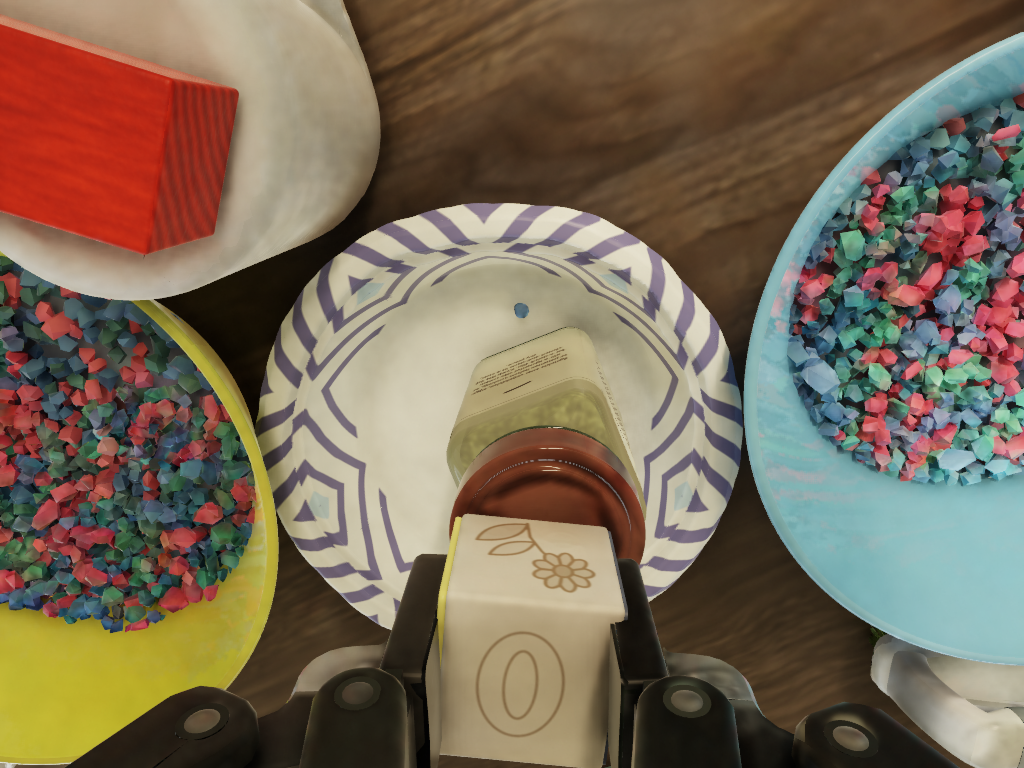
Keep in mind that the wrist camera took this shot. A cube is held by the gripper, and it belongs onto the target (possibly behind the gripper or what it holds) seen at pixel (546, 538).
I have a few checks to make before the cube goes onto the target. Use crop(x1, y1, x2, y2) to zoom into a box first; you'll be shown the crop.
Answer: crop(390, 340, 760, 710)
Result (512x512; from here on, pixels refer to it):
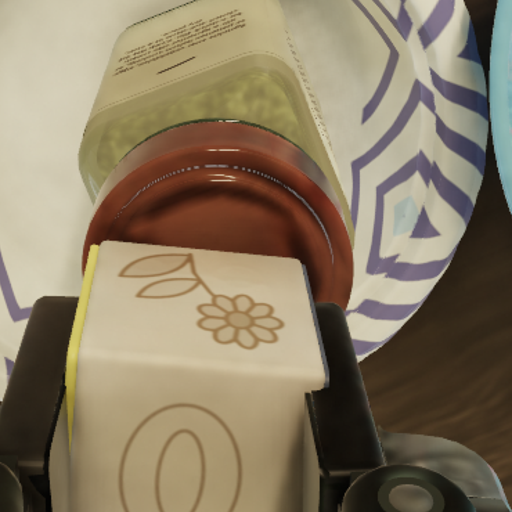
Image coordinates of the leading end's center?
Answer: (187, 343)
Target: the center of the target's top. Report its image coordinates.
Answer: (216, 274)
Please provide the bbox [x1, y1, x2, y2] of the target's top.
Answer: [80, 147, 354, 392]
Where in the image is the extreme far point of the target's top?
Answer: (215, 393)
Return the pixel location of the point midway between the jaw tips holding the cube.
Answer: (188, 362)
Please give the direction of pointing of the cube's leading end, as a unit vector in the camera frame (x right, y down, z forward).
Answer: [0.02, -0.26, 0.97]
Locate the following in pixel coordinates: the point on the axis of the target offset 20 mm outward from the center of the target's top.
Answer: (217, 343)
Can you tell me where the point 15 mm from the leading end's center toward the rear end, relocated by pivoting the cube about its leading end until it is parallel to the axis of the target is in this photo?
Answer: (185, 407)
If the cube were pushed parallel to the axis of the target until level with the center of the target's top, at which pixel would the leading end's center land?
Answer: (190, 273)
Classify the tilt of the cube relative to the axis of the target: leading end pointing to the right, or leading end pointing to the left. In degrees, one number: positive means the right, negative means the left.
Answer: -0.7
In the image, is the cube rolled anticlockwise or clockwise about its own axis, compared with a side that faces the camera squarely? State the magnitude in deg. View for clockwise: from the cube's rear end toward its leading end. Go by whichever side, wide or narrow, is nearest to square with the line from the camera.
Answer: Clockwise, 5.0°
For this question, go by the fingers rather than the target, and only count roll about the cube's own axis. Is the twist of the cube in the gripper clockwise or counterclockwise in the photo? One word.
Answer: clockwise
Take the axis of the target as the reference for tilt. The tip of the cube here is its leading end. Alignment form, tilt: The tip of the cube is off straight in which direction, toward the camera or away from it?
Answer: The tip is off straight by 2.1° away from the camera.
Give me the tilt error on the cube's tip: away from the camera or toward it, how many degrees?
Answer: Away from the camera, 2.1°
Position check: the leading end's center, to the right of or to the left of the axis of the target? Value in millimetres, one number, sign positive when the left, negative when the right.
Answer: 4.3
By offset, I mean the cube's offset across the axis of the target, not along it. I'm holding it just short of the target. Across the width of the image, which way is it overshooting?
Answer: To the left.
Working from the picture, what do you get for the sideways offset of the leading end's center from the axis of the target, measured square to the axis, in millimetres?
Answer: 4.3 mm
